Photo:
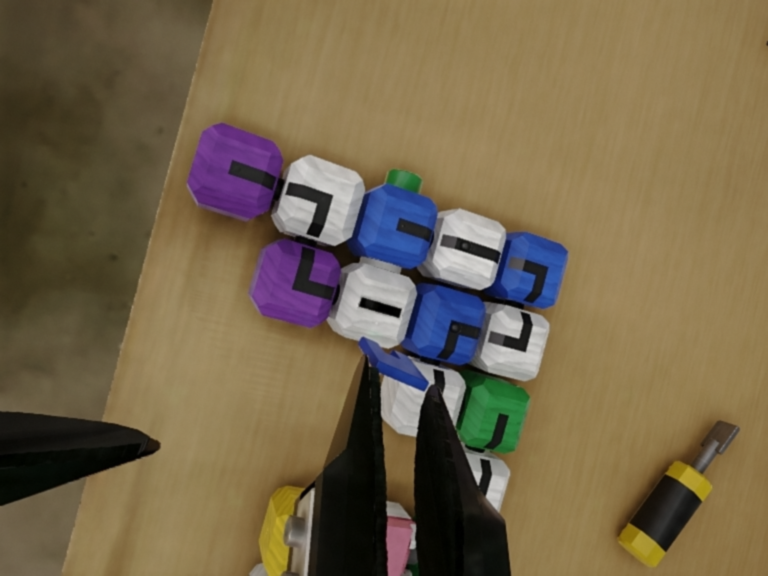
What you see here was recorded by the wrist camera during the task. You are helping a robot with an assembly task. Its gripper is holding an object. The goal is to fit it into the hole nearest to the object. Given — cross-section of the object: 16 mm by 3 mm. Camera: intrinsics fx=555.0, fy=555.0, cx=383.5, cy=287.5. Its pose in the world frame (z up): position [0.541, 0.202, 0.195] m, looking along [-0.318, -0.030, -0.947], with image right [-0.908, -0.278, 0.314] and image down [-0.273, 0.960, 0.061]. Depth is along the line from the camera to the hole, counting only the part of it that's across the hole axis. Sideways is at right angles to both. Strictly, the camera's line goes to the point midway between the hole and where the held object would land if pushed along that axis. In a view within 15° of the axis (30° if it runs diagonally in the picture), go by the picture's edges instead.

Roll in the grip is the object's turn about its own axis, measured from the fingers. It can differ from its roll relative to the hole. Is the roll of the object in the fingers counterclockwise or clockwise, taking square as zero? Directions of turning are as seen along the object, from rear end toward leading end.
Clockwise
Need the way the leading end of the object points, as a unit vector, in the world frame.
[0.00, -0.20, -0.98]
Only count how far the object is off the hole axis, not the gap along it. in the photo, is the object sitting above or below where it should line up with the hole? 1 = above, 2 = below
2
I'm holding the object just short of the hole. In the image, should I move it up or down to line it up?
up
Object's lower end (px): x=380, y=347
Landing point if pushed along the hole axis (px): x=345, y=328
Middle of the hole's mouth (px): x=381, y=307
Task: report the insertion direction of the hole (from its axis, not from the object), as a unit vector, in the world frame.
[0.00, 0.00, -1.00]
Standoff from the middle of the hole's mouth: 42.9 mm
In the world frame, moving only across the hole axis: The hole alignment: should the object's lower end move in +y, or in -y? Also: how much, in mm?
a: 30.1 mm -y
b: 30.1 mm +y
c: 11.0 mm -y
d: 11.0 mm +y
c
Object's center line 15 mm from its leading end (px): x=394, y=366
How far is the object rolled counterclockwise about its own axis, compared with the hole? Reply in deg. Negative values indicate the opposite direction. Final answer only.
-8.9
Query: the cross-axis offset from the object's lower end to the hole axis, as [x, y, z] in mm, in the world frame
[-11.3, -11.0, 0.0]
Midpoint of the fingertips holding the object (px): x=393, y=369
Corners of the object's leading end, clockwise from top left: x=360, y=334, x=403, y=353, x=400, y=359, x=357, y=340
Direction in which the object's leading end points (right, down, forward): [-0.26, -0.25, 0.93]
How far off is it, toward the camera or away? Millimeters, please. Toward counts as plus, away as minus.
+10.0 mm
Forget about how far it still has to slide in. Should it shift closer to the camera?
No
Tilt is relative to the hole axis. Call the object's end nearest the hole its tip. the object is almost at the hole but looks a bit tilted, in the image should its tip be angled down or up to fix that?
its tip should be angled down.
